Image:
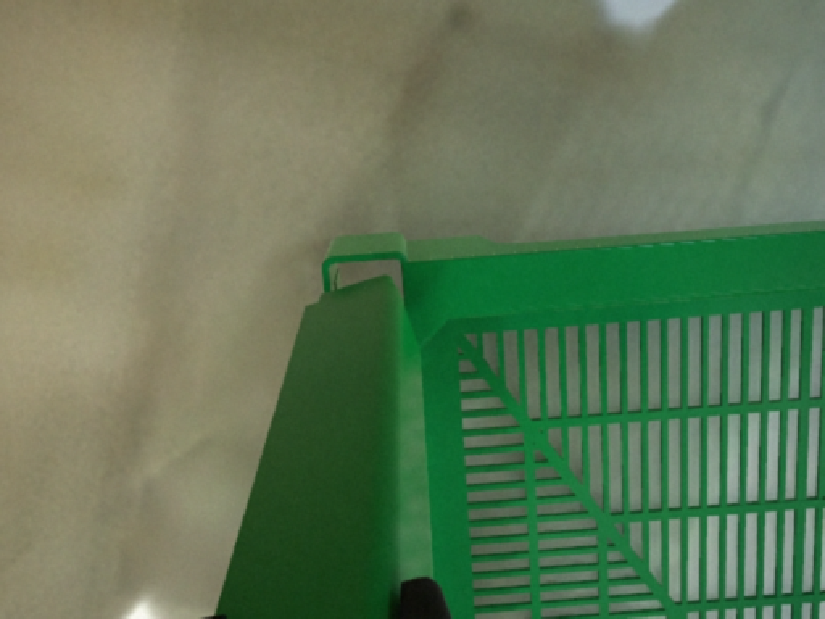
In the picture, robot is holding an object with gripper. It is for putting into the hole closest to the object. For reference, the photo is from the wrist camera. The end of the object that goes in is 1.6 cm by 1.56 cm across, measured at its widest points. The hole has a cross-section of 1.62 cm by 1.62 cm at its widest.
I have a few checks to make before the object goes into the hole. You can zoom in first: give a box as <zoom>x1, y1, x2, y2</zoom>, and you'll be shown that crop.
<zoom>250, 220, 460, 430</zoom>
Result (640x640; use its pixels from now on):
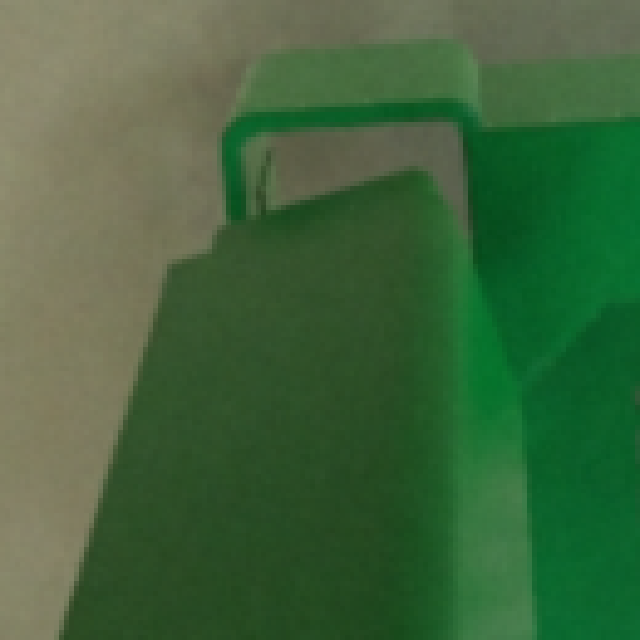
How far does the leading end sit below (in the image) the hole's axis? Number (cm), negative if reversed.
+0.26
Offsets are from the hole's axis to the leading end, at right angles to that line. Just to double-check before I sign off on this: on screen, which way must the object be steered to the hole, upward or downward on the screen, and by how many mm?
Upward, 2.6 mm
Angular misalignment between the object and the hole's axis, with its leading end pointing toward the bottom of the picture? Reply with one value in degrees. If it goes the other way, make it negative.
-4.4
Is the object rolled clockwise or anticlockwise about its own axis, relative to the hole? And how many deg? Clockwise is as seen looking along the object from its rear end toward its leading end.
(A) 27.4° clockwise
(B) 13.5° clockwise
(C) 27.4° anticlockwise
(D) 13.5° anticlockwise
D
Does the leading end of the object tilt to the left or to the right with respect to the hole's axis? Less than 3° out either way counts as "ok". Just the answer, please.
ok
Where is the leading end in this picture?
(358, 293)
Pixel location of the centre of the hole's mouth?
(359, 233)
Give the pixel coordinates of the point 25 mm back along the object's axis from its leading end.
(345, 426)
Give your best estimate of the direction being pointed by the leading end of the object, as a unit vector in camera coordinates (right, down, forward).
[-0.01, -0.33, 0.95]
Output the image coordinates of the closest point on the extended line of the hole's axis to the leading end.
(357, 258)
